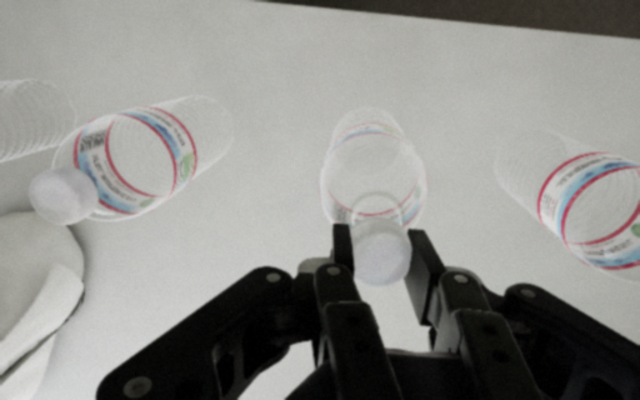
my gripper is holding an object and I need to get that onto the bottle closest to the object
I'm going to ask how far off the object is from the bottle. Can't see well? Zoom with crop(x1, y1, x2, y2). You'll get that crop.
crop(300, 170, 430, 300)
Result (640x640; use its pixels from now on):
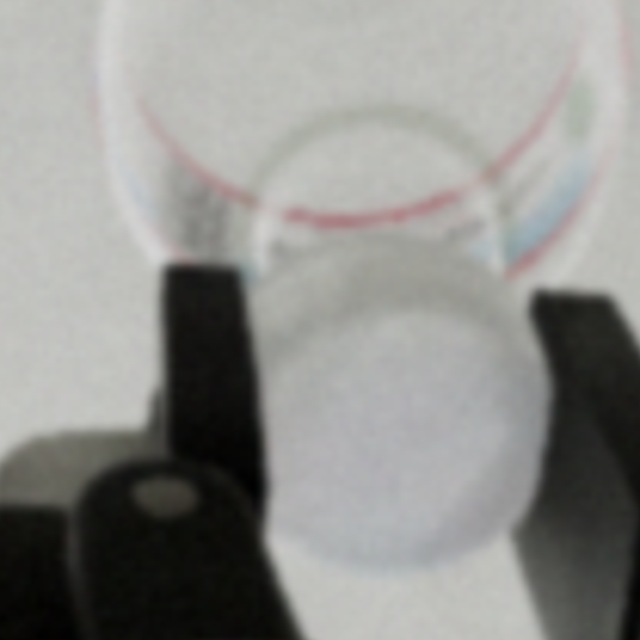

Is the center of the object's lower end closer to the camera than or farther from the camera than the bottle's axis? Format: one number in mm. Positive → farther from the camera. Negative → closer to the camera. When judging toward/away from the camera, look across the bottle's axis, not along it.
2.9

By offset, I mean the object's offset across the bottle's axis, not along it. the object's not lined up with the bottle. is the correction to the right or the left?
to the right

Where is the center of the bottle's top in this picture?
(381, 283)

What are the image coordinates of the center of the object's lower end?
(374, 376)

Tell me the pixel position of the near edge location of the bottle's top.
(368, 170)

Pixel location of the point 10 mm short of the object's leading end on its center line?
(388, 431)

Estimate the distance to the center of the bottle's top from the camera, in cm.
18.0 cm

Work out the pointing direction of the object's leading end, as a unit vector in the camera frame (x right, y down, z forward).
[0.03, -0.34, 0.94]

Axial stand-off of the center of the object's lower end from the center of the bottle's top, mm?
12.8 mm

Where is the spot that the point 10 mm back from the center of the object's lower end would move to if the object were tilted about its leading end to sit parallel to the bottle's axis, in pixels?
(380, 432)

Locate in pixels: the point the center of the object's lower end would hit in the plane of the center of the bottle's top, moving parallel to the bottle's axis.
(368, 313)

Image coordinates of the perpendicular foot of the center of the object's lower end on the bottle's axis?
(389, 344)

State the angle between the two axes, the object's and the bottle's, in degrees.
3.4°
